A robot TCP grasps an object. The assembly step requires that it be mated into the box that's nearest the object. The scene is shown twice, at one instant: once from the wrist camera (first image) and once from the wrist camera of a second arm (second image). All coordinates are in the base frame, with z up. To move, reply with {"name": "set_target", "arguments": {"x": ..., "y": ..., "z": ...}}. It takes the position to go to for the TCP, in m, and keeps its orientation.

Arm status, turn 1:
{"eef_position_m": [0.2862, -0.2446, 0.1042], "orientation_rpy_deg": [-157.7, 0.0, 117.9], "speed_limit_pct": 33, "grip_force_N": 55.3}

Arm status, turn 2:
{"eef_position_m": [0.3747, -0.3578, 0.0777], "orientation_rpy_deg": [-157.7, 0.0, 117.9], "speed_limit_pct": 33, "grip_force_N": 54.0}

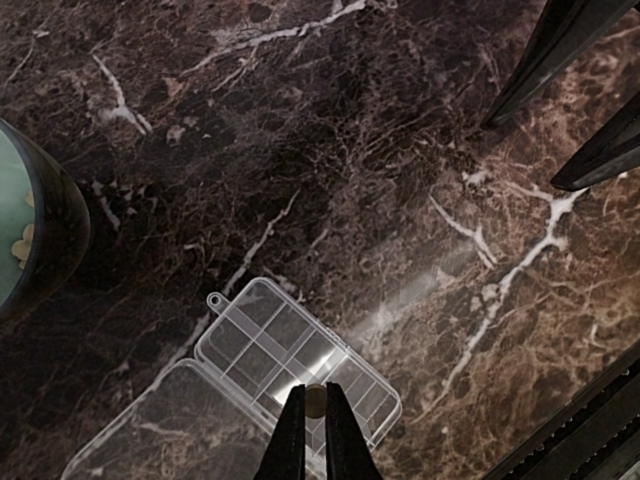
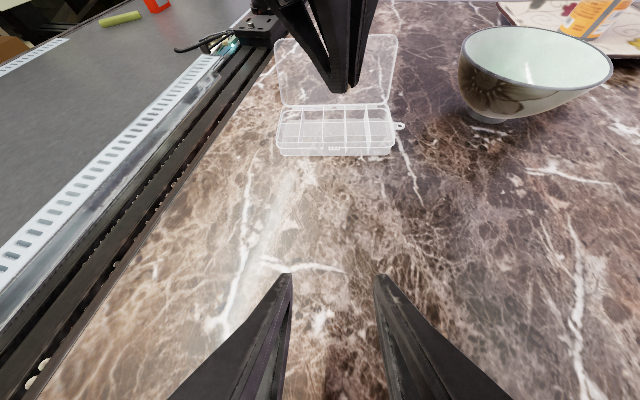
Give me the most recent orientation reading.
[-157.7, 0.0, 117.9]
